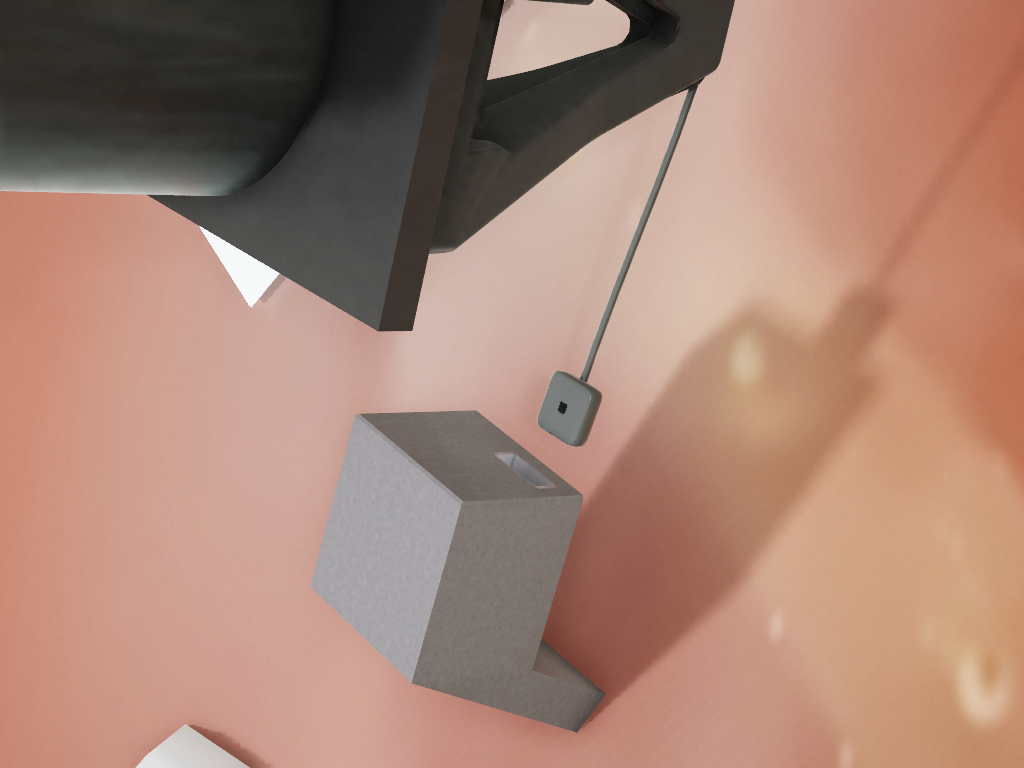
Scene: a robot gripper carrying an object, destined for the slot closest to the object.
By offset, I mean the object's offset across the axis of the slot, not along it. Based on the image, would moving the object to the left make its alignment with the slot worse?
No
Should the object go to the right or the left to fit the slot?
It should go to the left.
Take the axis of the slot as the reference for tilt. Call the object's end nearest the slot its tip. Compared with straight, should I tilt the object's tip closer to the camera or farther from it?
Farther from the camera.
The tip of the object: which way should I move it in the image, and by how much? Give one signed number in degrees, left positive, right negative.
-4°
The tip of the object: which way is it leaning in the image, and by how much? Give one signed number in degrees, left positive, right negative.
4°
